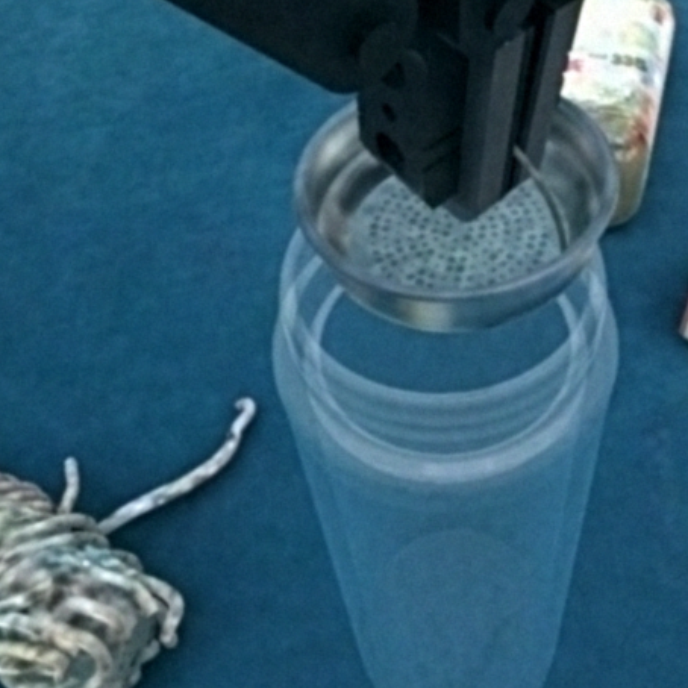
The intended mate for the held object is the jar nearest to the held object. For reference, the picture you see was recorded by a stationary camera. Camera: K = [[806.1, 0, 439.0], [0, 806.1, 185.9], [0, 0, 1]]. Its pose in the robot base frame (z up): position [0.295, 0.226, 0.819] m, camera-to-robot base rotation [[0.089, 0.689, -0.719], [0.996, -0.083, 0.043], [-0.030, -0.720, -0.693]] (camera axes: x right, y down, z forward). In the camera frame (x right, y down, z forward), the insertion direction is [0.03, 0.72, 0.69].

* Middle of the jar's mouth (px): (441, 261)
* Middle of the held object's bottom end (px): (458, 232)
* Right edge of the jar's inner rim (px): (591, 257)
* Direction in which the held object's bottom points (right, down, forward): [0.07, 0.71, 0.70]
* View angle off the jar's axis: 41°
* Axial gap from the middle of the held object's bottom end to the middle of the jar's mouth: 0.82 cm
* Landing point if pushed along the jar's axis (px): (458, 263)
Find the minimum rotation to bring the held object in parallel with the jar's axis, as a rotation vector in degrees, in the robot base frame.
[-2, -1, 0]
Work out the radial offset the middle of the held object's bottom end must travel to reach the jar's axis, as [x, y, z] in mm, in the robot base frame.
[-0.7, -3.0, 0.0]
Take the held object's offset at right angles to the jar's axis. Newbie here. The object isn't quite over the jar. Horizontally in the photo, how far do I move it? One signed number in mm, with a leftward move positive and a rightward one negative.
+3.0 mm
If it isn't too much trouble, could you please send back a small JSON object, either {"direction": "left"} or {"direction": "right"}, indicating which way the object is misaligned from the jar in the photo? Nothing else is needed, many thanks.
{"direction": "right"}
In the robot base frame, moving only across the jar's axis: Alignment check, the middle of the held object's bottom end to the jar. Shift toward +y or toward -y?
-y
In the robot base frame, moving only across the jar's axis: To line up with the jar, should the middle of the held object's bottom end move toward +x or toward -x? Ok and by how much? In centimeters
-x, 0.07 cm
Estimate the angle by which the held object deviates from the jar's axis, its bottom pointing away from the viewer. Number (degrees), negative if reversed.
1
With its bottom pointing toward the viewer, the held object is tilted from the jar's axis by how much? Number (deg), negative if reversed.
-1
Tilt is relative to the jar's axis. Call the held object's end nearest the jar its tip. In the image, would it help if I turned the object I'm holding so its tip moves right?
No
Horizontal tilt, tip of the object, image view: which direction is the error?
Right
